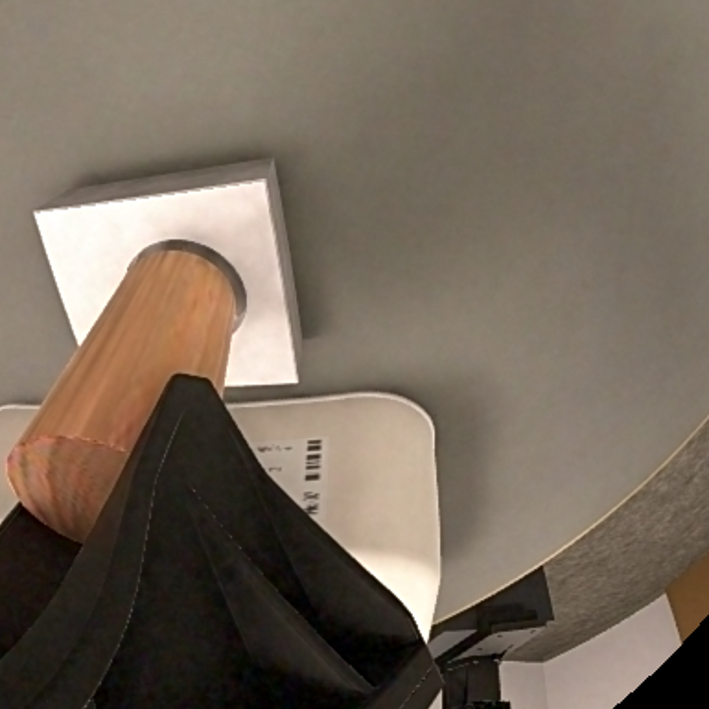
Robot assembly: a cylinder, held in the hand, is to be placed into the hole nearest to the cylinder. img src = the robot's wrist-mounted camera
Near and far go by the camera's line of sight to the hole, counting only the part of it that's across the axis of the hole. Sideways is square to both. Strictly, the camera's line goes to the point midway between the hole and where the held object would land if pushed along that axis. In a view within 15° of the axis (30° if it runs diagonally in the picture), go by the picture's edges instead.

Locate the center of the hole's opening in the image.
[183, 297]
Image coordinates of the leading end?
[176, 303]
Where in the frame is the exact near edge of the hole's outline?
[210, 247]
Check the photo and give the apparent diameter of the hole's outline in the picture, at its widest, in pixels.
126 px
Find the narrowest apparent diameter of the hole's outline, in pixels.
104 px
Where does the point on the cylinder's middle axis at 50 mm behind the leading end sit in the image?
[144, 388]
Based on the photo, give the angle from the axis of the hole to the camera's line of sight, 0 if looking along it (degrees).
34 deg
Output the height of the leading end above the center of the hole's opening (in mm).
6 mm
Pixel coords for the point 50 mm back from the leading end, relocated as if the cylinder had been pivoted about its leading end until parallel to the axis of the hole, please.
[128, 388]
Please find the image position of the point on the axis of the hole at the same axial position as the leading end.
[179, 304]
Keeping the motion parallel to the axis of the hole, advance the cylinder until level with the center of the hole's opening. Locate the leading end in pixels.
[181, 296]
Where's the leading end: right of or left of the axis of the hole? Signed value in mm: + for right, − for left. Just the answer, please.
-1
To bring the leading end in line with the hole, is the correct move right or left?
right
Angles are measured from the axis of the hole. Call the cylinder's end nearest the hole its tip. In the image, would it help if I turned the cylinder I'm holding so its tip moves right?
Yes
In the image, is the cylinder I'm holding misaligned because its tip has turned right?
No
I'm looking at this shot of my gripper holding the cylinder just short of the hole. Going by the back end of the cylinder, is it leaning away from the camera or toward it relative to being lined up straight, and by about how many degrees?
Toward the camera, 4°
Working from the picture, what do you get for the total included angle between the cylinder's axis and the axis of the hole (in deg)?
6 deg
